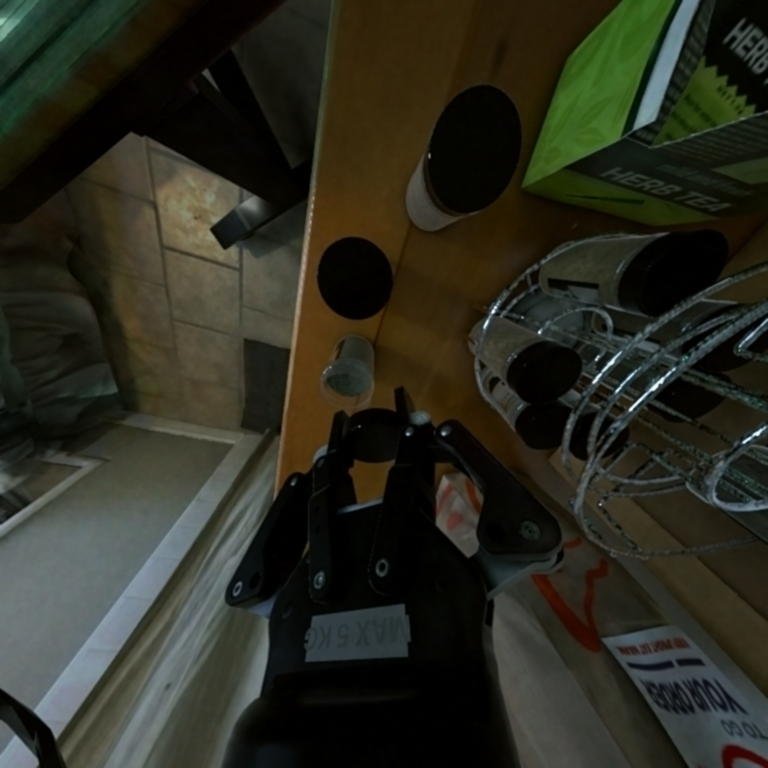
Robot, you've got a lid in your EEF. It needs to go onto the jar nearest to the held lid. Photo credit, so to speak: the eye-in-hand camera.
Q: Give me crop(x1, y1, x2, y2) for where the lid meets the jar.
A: crop(300, 310, 470, 480)
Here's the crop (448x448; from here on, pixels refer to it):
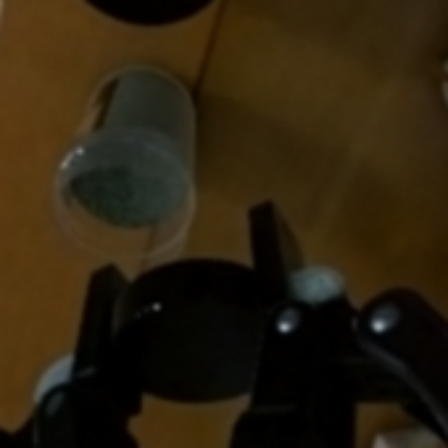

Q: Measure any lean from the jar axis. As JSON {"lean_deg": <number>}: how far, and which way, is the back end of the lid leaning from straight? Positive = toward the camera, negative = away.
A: {"lean_deg": -11}

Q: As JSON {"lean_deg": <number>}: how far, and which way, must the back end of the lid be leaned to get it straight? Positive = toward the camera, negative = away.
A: {"lean_deg": 11}

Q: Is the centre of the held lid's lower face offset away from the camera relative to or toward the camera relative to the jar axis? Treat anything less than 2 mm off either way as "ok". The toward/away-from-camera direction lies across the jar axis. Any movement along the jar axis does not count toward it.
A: away

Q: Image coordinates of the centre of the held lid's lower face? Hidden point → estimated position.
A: (200, 316)

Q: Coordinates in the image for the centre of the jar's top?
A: (124, 203)

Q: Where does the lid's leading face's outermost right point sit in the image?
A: (284, 319)

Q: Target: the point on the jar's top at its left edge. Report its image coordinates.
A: (51, 197)

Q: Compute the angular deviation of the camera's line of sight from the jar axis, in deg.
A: 31°

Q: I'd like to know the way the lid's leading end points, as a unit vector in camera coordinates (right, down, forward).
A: [-0.05, -0.65, 0.76]

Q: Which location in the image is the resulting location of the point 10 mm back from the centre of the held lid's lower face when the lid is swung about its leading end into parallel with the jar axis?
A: (201, 343)

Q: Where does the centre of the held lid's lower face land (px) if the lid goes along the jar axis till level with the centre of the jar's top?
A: (199, 232)
